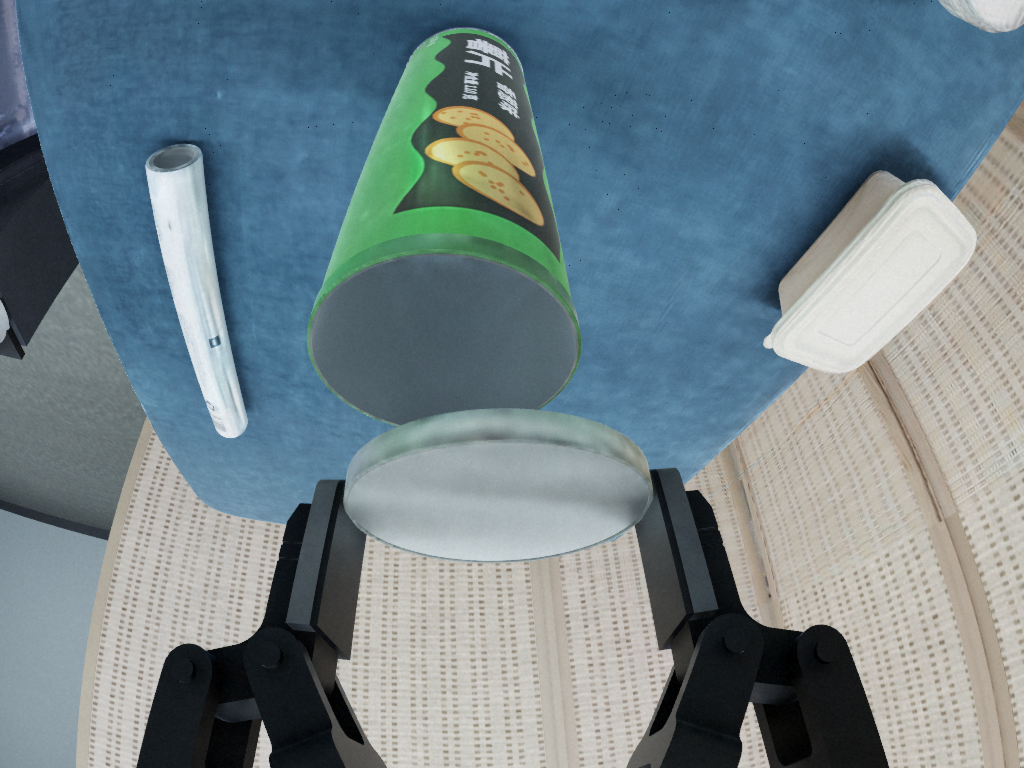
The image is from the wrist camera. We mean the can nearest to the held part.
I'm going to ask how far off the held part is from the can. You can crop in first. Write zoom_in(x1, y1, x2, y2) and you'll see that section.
zoom_in(290, 100, 920, 730)
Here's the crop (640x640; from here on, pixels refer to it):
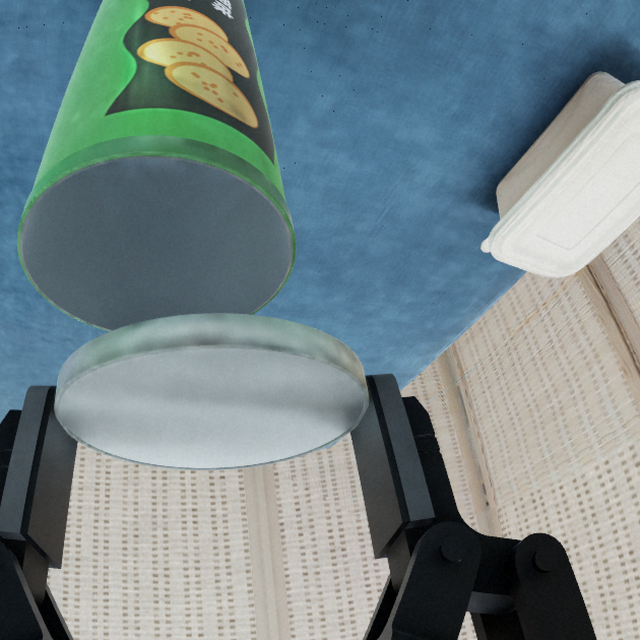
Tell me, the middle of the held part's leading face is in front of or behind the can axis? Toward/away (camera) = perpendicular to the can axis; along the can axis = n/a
behind
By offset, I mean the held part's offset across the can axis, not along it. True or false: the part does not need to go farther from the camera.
True
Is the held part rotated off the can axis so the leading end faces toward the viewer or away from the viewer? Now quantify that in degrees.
0°
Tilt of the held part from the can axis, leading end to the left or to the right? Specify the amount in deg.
1° right
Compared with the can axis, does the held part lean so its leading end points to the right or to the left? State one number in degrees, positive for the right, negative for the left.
+1
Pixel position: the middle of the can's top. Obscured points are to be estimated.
[155, 265]
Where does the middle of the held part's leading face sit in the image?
[211, 398]
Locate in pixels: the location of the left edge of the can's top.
[19, 265]
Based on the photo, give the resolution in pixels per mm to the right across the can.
4.2
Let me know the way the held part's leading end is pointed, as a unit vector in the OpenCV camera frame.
[-0.04, -0.80, 0.60]
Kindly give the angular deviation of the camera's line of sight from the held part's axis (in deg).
65
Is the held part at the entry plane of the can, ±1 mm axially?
no
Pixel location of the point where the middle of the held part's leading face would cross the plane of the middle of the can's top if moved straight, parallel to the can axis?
[207, 294]
